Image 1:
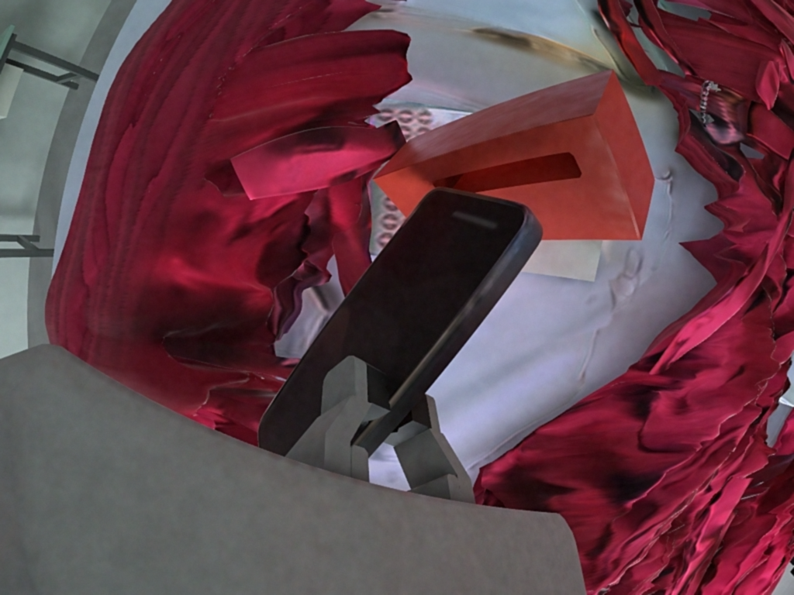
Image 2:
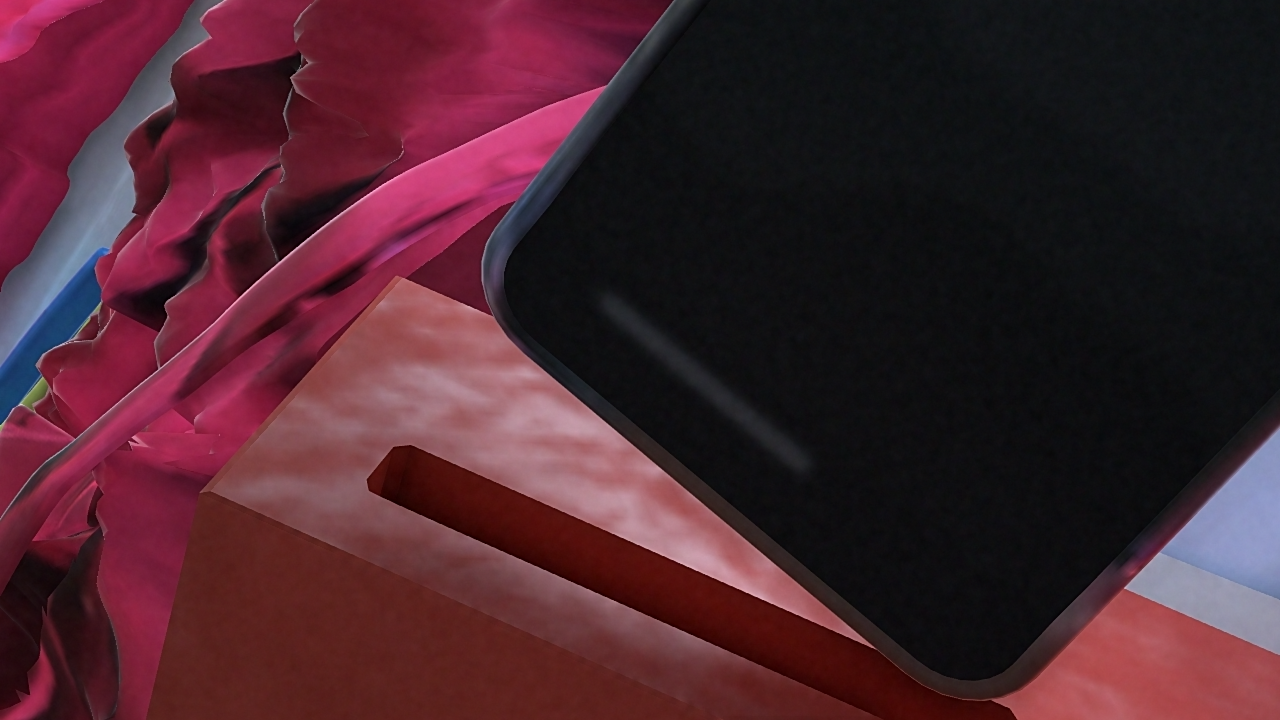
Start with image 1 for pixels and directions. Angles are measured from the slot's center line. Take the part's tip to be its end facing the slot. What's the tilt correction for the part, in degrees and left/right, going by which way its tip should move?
2.5° left

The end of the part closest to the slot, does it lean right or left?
It leans right.

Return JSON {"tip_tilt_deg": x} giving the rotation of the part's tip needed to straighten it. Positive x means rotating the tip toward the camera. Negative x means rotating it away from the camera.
{"tip_tilt_deg": -20.9}

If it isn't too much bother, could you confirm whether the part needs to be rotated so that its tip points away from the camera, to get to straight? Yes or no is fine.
Yes

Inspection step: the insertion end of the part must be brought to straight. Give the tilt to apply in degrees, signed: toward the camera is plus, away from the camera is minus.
-20.9°
